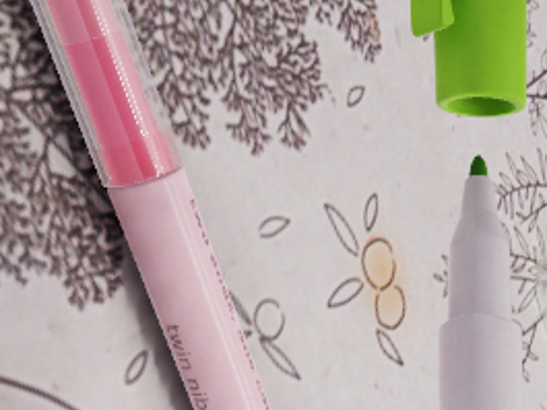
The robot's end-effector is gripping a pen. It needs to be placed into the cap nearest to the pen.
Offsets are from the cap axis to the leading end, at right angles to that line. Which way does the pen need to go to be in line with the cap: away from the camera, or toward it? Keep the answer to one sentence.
It needs to go toward the camera.
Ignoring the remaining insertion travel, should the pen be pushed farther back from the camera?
No.
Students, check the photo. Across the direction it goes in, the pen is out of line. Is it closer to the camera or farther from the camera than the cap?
Farther
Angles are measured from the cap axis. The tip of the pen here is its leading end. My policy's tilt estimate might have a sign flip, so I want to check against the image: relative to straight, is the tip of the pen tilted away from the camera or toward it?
The tip is tilted away from the camera.
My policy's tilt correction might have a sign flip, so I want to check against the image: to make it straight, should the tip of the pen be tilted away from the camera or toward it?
The tip should be tilted toward the camera.
